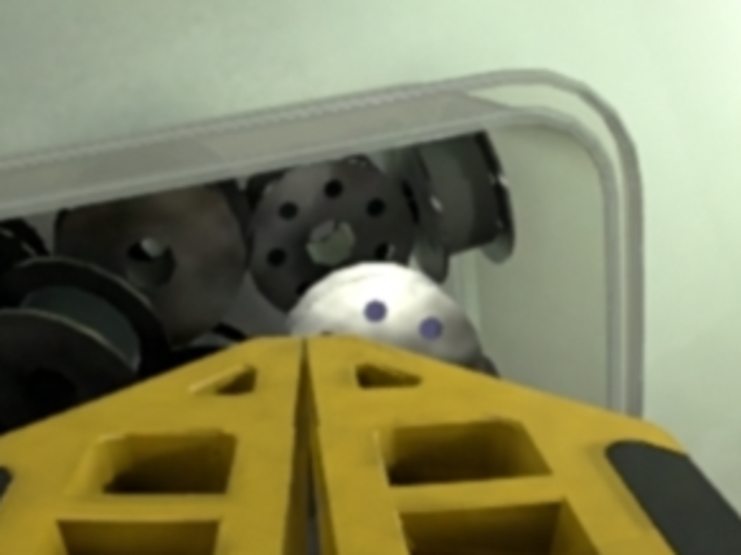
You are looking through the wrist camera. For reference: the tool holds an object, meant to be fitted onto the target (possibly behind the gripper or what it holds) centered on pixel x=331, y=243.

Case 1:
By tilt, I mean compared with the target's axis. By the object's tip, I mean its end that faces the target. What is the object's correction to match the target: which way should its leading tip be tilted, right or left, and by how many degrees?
Left, 10 degrees
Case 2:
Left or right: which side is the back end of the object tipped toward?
Left
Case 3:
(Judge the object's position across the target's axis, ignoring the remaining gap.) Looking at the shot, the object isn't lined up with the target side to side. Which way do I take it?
Left
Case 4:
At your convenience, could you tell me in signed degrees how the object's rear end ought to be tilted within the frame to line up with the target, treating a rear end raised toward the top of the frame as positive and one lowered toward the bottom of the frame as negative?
-14°
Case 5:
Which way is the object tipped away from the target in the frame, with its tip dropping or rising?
dropping
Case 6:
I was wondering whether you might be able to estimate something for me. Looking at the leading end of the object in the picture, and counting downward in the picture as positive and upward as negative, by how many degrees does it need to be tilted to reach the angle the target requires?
-14°
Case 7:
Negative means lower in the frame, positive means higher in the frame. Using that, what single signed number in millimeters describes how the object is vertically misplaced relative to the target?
-8.1 mm
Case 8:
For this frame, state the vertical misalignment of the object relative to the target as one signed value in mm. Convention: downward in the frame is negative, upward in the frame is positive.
-8.1 mm
